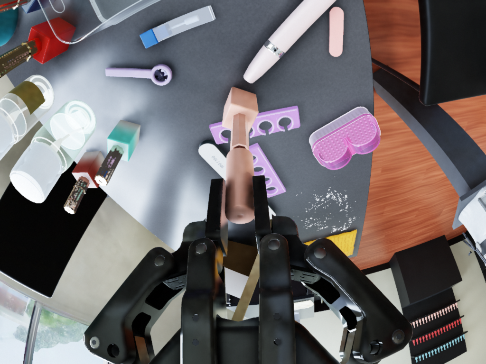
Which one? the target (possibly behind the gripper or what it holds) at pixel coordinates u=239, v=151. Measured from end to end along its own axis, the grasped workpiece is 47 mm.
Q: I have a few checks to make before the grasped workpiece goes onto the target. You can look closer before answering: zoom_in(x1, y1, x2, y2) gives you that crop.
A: zoom_in(190, 110, 310, 230)
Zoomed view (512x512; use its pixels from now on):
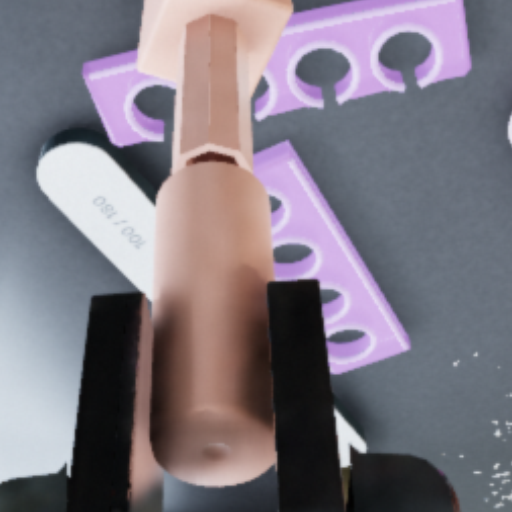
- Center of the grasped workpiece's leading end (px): [212, 207]
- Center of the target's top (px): [212, 176]
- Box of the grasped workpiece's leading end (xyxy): [155, 161, 269, 249]
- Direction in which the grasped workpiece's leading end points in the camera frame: [-0.02, -0.71, 0.70]
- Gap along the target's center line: 10.6 mm
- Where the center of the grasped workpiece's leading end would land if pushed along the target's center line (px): [212, 165]

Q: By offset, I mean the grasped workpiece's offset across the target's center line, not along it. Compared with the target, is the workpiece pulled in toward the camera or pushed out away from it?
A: Pulled in

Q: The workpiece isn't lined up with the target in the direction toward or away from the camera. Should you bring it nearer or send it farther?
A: Farther

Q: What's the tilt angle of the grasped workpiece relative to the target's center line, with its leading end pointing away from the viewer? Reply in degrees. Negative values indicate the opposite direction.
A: 2

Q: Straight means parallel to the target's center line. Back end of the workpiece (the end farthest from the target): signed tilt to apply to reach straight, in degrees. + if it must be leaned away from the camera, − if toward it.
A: 2°
